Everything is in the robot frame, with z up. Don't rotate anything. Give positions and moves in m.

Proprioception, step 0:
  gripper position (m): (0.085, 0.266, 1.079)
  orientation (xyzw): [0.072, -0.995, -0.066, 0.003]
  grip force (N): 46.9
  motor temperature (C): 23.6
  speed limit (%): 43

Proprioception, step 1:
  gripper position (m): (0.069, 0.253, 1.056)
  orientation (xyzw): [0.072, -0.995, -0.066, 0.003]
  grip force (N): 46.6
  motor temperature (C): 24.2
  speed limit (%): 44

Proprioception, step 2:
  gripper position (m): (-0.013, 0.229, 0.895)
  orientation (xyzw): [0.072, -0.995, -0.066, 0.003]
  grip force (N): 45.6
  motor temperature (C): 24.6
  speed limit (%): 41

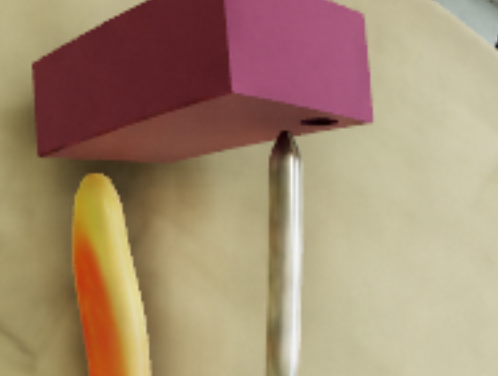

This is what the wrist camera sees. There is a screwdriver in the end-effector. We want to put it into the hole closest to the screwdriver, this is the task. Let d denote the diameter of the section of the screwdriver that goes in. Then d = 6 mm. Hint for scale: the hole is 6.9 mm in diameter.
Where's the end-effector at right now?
(-0.013, 0.229, 0.895)
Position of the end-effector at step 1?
(0.069, 0.253, 1.056)
